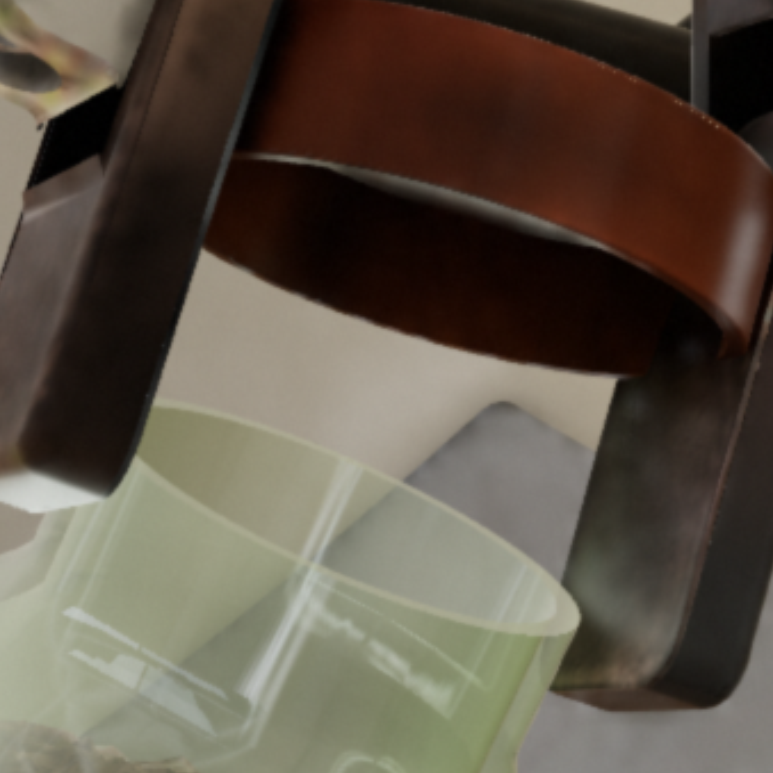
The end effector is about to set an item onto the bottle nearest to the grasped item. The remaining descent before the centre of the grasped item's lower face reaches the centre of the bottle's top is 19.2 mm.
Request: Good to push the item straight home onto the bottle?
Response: Not yet. Tilt the item's tail end 8 degrees right and 23 degrees toward the camera, pivoting on its leading end. Then slide it straight on.
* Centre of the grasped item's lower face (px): (443, 273)
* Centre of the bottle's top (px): (340, 512)
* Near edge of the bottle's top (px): (313, 570)
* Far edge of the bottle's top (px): (362, 462)
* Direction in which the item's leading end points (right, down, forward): [-0.24, 0.94, -0.24]
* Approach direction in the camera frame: [-0.43, 0.89, 0.13]
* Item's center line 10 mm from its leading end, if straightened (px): (500, 148)
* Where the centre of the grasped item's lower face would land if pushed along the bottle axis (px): (334, 509)
